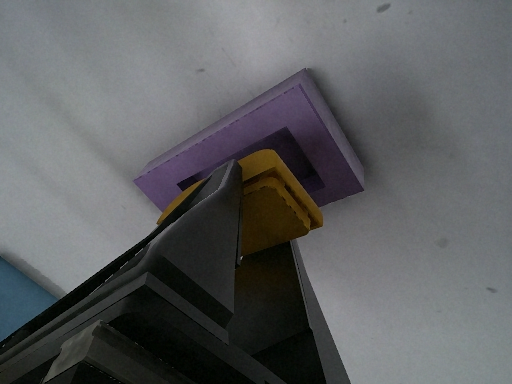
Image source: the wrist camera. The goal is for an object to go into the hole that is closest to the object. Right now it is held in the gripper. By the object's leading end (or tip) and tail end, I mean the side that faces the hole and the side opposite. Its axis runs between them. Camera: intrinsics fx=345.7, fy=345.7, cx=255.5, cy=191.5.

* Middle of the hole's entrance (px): (246, 185)
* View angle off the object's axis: 43.3 deg
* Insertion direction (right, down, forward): [0.22, -0.59, 0.78]
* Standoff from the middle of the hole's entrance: 8.7 mm
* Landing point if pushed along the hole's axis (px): (249, 183)
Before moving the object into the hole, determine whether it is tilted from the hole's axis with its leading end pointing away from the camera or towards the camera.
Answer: Towards
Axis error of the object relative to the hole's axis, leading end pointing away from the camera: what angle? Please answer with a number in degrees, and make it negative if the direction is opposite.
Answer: -3.1
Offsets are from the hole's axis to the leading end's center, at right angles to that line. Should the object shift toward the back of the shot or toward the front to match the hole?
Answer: Toward the back
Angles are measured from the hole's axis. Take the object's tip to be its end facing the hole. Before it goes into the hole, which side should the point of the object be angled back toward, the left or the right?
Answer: It should be angled back toward the right.
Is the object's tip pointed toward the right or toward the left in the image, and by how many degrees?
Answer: Toward the left, 2.1°
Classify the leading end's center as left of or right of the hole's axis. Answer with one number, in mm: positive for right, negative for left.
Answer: 0.6
